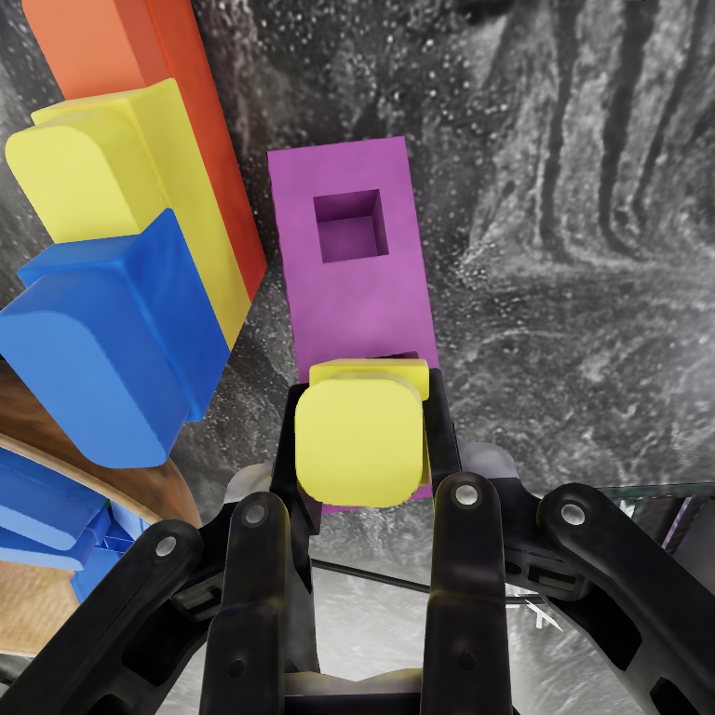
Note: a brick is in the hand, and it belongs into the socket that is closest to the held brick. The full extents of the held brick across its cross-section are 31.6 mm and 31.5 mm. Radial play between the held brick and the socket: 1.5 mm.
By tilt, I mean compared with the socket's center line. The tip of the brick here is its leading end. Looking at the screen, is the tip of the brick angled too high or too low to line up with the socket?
Too high

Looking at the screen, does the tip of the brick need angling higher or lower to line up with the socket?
Lower

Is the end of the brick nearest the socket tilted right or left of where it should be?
right

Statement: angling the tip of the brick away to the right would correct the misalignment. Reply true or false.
false

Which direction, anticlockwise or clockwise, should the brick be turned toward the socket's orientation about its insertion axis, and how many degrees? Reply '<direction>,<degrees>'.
anticlockwise,8

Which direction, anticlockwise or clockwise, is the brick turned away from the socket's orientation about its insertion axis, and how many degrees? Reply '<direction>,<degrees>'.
clockwise,8

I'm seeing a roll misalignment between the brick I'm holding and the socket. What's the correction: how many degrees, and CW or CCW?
8° CCW

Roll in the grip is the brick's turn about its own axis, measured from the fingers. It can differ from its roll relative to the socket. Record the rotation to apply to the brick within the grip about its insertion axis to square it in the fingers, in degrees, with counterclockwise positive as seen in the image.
+7°

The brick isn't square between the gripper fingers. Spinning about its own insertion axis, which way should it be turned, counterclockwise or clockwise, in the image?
counterclockwise
